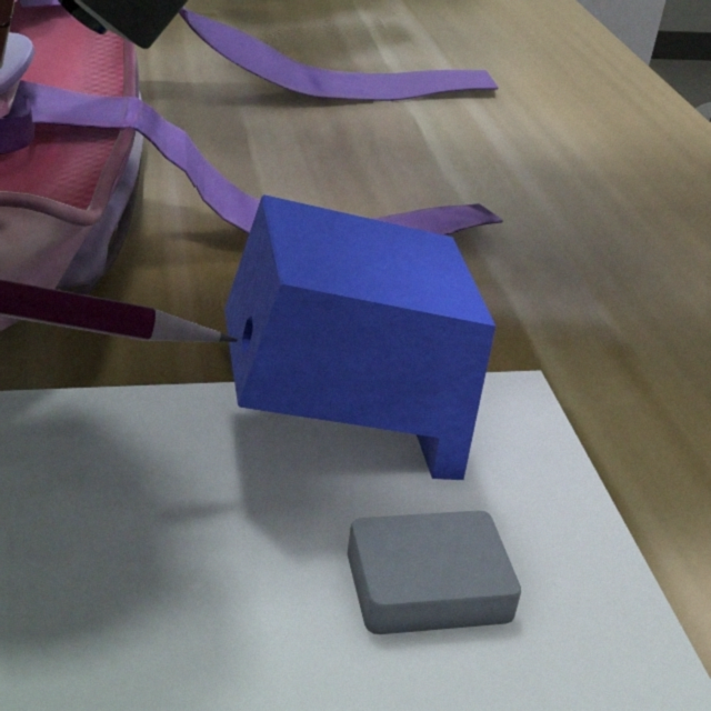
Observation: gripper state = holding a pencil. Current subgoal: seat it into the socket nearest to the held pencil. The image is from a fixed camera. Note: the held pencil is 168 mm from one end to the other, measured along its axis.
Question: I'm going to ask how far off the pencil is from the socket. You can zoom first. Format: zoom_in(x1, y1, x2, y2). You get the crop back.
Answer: zoom_in(130, 260, 290, 420)
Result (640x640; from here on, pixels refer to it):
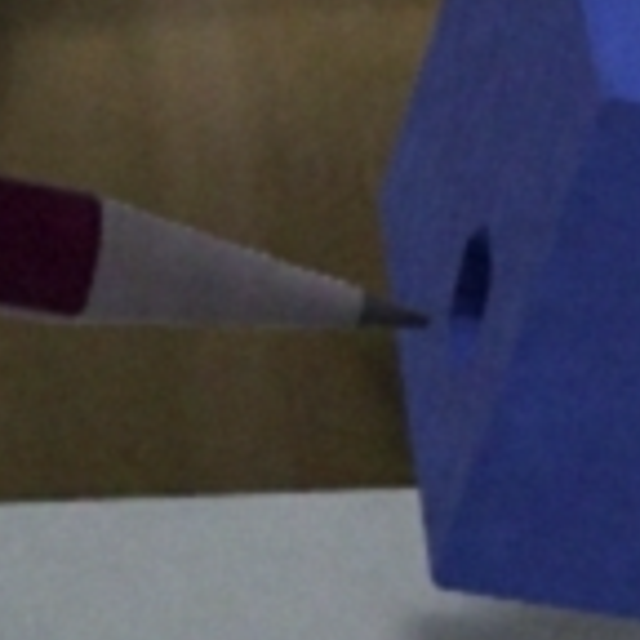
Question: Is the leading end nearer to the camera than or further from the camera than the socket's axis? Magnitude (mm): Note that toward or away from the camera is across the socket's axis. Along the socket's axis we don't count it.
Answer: 1.2 mm nearer
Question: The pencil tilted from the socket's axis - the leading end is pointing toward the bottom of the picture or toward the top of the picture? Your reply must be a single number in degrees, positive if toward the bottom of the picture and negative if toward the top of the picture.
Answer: 0
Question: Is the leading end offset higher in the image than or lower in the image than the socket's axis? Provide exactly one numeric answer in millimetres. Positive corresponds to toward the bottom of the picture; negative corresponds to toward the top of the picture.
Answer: 1.9
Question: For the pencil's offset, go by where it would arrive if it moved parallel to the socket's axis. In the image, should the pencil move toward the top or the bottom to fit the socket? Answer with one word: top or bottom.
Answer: top
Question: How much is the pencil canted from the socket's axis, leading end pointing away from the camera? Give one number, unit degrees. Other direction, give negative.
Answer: 1
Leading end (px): [428, 321]
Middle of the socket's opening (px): [470, 297]
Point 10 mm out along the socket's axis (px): [310, 268]
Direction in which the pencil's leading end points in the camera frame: [0.92, 0.17, 0.36]
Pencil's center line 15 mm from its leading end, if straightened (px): [185, 279]
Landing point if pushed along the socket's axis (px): [468, 328]
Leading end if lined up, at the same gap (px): [429, 289]
